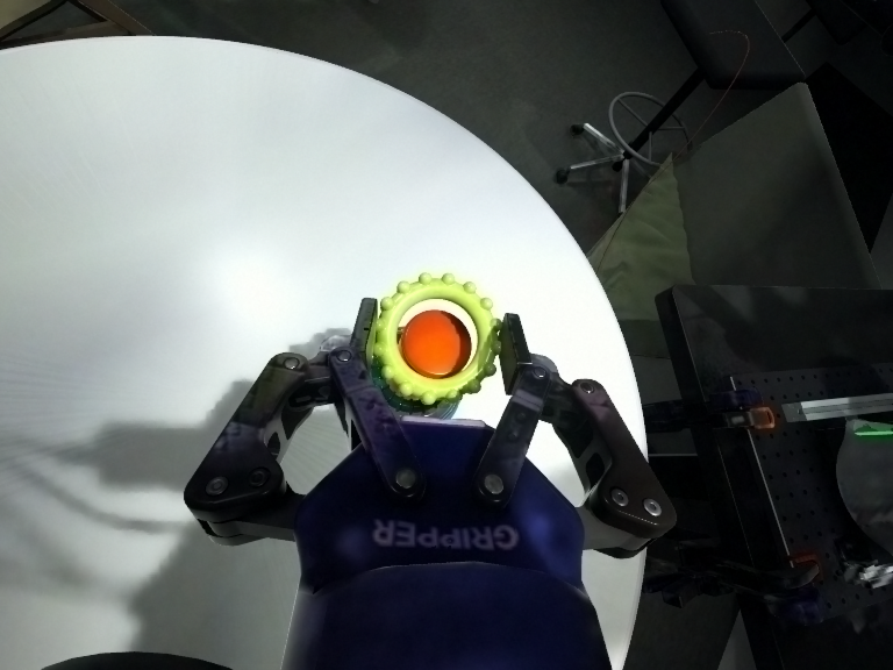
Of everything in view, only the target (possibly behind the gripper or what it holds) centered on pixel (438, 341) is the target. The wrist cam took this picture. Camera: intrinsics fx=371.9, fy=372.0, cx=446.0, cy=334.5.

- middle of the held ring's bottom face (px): (436, 340)
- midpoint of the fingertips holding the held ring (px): (439, 312)
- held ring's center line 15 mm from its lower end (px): (439, 336)
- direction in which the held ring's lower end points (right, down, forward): [-0.13, 0.15, 0.98]
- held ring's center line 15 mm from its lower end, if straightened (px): (442, 331)
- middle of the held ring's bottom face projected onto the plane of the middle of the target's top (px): (433, 344)
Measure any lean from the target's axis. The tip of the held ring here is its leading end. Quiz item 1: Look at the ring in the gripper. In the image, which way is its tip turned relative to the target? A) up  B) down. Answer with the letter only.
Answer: A
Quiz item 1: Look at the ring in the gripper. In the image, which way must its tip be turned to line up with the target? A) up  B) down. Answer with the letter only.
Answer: B
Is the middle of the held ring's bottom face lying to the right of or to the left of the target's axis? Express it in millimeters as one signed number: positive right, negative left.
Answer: -3.1
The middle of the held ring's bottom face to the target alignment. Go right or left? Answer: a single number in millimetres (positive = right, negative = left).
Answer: 3.1
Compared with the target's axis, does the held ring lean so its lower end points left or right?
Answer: right
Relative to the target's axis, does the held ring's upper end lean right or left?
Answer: left
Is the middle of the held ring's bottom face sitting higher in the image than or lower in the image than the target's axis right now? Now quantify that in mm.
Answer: lower, 1.8 mm
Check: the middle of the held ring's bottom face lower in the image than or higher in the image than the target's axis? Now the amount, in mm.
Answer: lower, 1.8 mm
